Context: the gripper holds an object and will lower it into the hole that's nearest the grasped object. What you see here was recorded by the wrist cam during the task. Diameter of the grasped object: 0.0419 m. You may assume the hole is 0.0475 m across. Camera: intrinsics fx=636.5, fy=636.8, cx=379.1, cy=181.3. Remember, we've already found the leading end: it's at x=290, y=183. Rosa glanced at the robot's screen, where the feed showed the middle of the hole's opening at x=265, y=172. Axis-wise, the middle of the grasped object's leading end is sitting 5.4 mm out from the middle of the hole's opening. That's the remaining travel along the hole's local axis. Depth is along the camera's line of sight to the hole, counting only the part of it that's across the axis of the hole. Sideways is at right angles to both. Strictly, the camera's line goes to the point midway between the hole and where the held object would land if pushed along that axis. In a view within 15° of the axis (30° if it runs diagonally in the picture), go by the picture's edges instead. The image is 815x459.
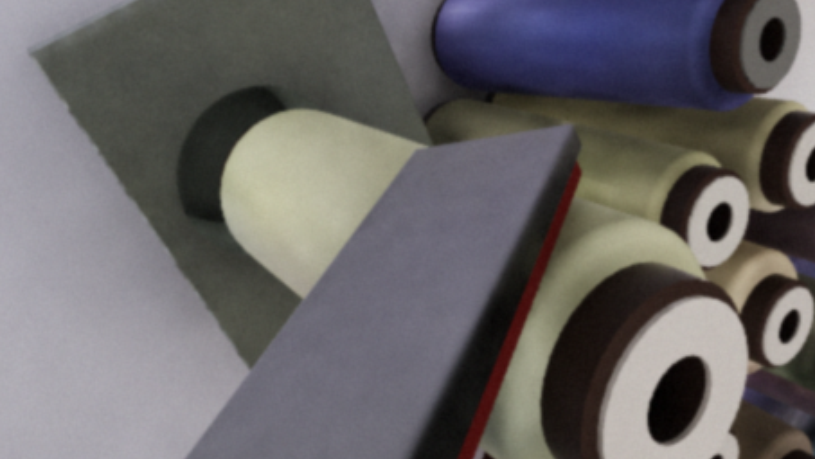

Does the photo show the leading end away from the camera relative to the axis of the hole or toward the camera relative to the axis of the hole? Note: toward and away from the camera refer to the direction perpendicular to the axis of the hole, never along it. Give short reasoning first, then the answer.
Leading end at x=290, y=183, hole at x=265, y=172
Gap along the axis ≈ 5.4 mm
Pushed straight in, it lands at x=283, y=179
Its miss has a component of 19.3 px away from the camera
Scale that way ≈ 3.37 px/mm
Offset = 19.3 / 3.37 = 5.7 mm
Final answer: away
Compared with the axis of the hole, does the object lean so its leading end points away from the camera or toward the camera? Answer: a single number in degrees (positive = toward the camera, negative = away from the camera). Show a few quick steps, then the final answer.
Leading end at x=290, y=183
50 mm back along its center line: x=377, y=230
If it were straight, that would be at x=379, y=234
The difference has a component of 3.2 px toward the camera
At about 4.09 px/mm, that's 3.2 / 4.09 = 0.8 mm
Its tail end leans asin(0.8 / 50) = 1° that way, so its leading end points away from the camera
Final answer: -1
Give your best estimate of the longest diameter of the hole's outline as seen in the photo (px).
174 px
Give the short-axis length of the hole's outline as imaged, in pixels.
162 px
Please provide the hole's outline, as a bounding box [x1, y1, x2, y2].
[177, 85, 343, 255]
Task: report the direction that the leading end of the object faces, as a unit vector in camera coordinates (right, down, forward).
[-0.47, -0.19, 0.86]
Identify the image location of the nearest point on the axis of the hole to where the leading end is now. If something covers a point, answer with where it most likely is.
x=272, y=176
